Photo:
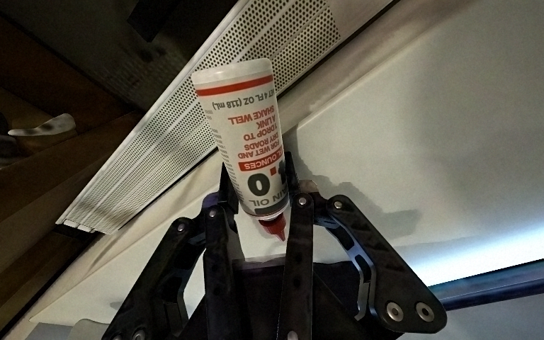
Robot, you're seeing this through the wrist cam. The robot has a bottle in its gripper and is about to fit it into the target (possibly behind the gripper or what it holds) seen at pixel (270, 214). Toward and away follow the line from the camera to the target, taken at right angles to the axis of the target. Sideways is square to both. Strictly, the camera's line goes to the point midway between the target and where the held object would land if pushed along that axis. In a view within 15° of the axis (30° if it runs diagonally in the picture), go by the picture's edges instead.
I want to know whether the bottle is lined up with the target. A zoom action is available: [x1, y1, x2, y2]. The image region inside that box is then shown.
[210, 150, 320, 260]
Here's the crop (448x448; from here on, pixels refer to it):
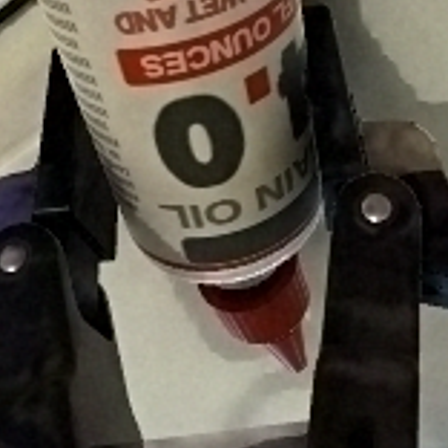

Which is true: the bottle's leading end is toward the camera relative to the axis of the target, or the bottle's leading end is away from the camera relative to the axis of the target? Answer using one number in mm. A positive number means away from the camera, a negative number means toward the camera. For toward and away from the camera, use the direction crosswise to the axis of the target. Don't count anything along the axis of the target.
0.2

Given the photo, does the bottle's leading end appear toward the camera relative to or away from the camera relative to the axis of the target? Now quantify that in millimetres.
0.2 mm away

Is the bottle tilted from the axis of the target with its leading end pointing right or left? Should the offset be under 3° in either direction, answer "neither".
left

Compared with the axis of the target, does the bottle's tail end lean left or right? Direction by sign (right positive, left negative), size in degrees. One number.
9

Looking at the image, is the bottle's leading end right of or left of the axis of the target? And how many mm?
0.2 mm left

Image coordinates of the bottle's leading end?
(240, 254)

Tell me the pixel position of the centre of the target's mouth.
(246, 263)

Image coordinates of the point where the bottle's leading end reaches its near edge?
(256, 285)

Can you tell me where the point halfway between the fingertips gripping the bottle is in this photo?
(200, 50)

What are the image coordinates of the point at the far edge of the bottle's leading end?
(226, 226)

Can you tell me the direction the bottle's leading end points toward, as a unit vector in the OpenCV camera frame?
[0.16, 0.81, 0.56]

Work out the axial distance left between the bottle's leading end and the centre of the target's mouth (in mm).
3.4

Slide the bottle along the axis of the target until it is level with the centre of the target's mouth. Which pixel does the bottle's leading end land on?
(245, 263)

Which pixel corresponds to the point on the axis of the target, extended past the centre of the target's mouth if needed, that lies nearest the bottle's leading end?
(241, 254)
